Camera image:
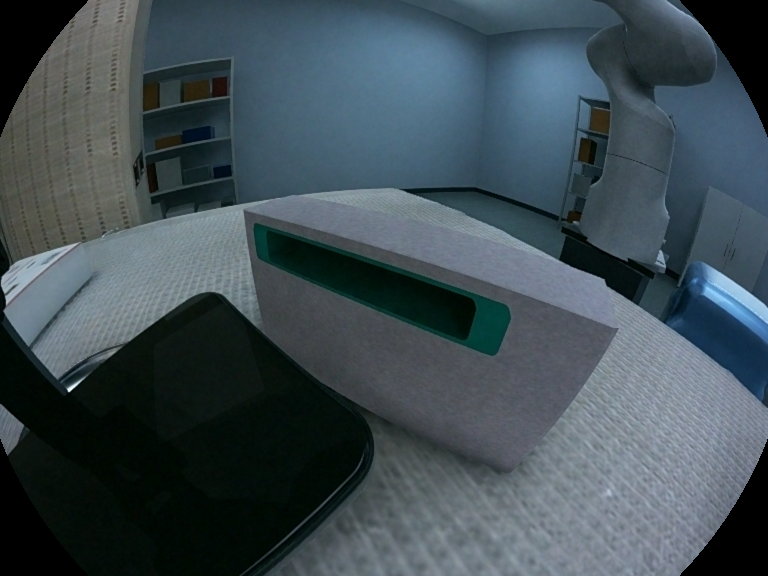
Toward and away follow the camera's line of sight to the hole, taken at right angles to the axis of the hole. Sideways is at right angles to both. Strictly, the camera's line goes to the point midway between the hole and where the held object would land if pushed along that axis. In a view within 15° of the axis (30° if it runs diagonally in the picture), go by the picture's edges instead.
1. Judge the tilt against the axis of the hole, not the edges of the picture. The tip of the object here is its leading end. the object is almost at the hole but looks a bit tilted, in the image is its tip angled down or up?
its tip is angled up.

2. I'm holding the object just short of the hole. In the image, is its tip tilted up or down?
Up

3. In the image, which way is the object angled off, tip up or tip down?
Tip up

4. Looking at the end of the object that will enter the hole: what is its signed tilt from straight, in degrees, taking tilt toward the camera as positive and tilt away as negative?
12°

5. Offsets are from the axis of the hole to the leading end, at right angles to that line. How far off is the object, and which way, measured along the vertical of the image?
5.0 mm toward the bottom

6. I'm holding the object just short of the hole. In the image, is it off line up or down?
down

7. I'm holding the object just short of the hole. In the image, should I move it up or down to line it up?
up
